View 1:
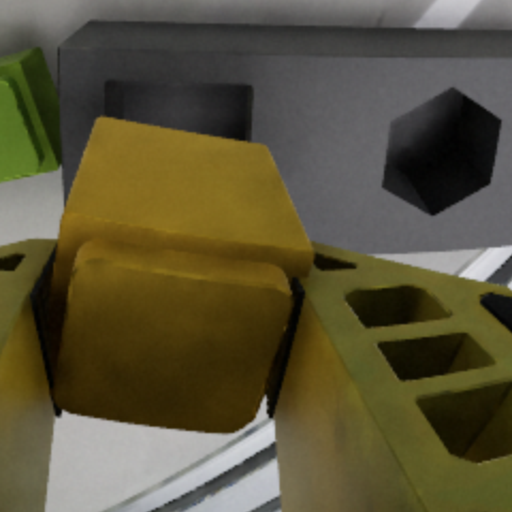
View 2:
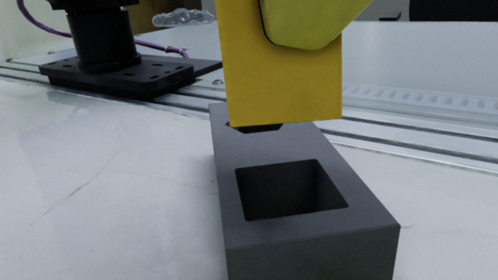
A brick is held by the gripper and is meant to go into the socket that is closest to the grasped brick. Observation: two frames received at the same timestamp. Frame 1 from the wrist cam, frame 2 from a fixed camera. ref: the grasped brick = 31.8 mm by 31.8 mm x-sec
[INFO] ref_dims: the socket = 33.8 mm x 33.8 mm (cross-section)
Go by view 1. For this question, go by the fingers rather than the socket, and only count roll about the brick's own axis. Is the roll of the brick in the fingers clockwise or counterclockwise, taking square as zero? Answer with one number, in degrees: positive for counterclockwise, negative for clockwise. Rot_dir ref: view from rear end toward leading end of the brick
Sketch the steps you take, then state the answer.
Across its leading end, its midline runs from (83, 193) to (249, 221)
Square in the fingers, that would run from (82, 205) to (251, 208)
So it's rolled about 10° clockwise
=> -10
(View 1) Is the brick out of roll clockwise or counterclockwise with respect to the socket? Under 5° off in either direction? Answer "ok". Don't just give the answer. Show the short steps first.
Across its leading end, its midline runs from (83, 193) to (249, 221)
Matched to the socket, that would run from (82, 206) to (251, 208)
So it's rolled about 10° clockwise
=> Clockwise
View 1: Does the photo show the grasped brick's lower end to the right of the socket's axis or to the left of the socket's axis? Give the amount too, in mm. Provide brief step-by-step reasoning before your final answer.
Leading end at (167, 208), socket at (177, 152)
Gap along the axis ≈ 29.2 mm
Pushed straight in, it lands at (179, 150)
Its miss has a component of 1.6 px right
Scale that way ≈ 4.32 px/mm
Offset = 1.6 / 4.32 = 0.4 mm
=> Right, 0.4 mm
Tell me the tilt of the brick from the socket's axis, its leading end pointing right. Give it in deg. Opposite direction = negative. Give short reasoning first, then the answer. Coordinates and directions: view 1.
Leading end at (167, 208)
30 mm back along its center line: (167, 299)
If it were straight, that would be at (147, 302)
The difference has a component of 18.7 px right
At about 7.02 px/mm, that's 18.7 / 7.02 = 2.7 mm
Its rear end leans asin(2.7 / 30) = 5° that way, so its leading end points left
=> -5
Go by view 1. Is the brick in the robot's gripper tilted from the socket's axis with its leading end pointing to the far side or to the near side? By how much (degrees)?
Far side, 2°
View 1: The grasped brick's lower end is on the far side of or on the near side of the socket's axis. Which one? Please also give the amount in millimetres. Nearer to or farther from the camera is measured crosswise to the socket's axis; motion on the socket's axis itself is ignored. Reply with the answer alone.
Near side, 0.6 mm
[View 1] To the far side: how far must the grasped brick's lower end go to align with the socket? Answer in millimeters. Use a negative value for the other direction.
0.6
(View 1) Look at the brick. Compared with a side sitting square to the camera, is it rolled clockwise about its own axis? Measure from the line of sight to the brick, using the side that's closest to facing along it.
Yes
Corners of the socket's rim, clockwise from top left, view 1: (104, 79), (253, 84), (245, 218), (106, 211)
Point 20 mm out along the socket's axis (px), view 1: (169, 189)
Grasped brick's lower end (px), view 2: (282, 108)
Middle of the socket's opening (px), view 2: (285, 185)
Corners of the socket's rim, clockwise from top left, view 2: (234, 168), (316, 158), (350, 207), (245, 221)
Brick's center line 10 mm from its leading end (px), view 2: (280, 77)
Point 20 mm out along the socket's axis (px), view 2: (285, 135)
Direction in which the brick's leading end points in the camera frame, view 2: [0.09, 0.94, 0.34]
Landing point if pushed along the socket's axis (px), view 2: (284, 185)
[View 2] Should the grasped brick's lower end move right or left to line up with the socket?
Right
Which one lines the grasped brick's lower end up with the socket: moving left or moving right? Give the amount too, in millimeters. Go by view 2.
Right, 0.6 mm
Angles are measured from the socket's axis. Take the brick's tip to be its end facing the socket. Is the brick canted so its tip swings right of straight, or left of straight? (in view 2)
Right
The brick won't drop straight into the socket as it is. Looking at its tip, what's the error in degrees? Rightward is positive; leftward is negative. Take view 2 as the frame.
+2°
